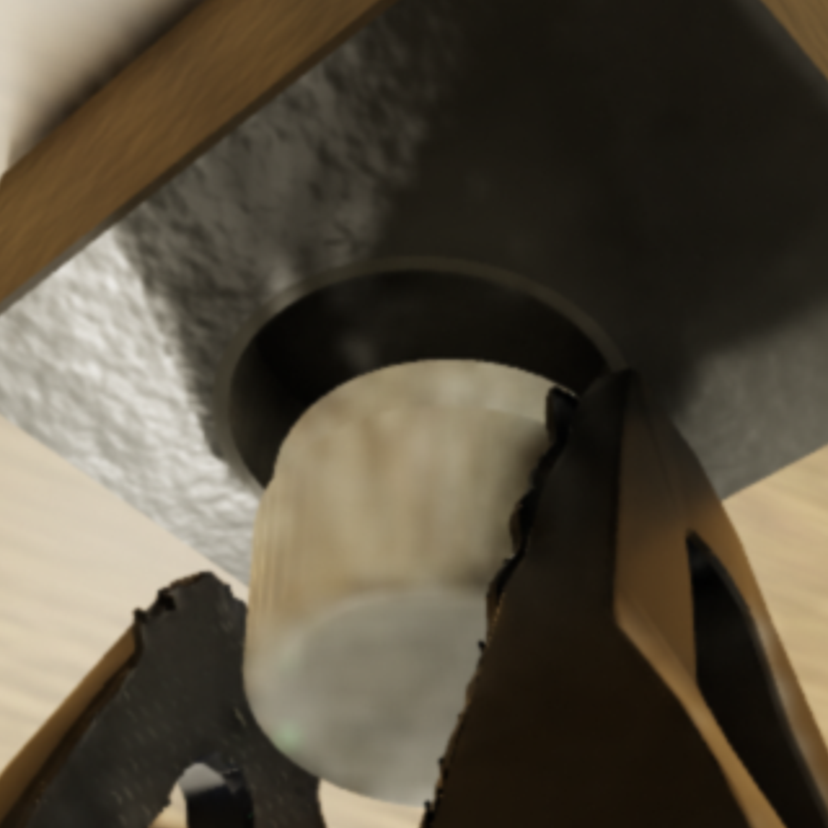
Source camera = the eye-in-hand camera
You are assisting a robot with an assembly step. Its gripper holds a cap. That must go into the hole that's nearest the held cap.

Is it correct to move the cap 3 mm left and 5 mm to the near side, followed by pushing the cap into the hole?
Yes. It's already straight, so go ahead.
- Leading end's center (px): (453, 489)
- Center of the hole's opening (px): (424, 423)
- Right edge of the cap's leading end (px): (631, 499)
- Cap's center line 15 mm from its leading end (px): (447, 636)
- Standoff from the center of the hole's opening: 2 mm
